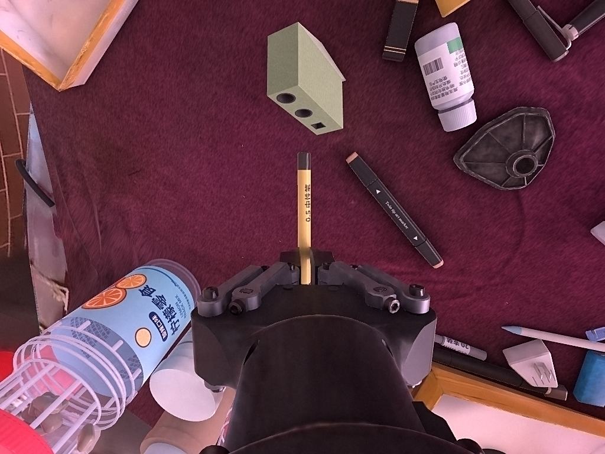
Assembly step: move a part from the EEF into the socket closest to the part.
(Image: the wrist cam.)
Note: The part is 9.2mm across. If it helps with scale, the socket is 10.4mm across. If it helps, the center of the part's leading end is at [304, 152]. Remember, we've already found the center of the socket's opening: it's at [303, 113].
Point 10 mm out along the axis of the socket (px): [303, 126]
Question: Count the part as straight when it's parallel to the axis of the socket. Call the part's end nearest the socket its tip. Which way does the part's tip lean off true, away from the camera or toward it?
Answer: Toward
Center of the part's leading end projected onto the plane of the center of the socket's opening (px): [303, 109]
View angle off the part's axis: 87 degrees
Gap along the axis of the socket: 31.9 mm
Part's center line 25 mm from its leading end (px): [304, 188]
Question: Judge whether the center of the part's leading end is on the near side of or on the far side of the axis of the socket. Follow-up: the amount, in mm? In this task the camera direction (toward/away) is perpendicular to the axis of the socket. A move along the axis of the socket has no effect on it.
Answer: 5.6 mm to the near side
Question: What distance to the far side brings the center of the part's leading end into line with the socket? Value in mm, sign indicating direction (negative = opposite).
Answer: 5.6
